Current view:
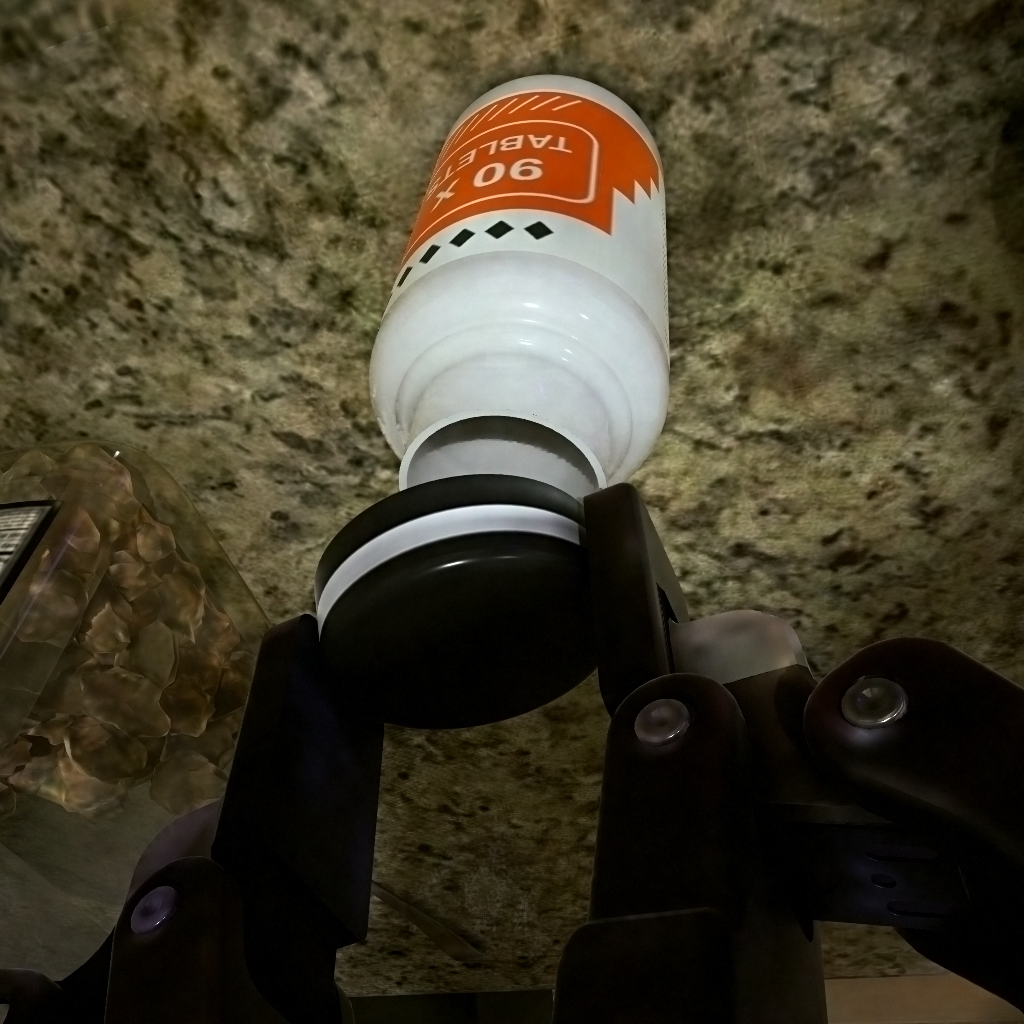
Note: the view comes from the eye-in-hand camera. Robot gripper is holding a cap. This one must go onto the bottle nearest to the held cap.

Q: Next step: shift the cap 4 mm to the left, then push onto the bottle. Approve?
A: Not yet. That move goes the wrong way. Tilt the cap's back end 18 deg to the left and 4 deg toward the viewer, pivoting on its leading end. Move the cap 4 mm to the right. Then slide it straight on.
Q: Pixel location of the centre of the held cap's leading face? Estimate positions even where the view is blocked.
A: [460, 571]
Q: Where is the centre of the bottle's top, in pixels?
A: [502, 492]
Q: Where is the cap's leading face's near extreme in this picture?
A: [478, 471]
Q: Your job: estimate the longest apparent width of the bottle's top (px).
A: 211 px
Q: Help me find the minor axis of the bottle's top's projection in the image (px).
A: 155 px
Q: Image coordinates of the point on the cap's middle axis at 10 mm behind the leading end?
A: [472, 630]
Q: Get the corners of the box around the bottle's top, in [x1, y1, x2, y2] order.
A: [398, 409, 606, 565]
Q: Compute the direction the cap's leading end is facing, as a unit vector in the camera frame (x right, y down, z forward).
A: [-0.20, -0.75, 0.64]
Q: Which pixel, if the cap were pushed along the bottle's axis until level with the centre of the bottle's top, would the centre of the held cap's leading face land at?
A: [474, 493]
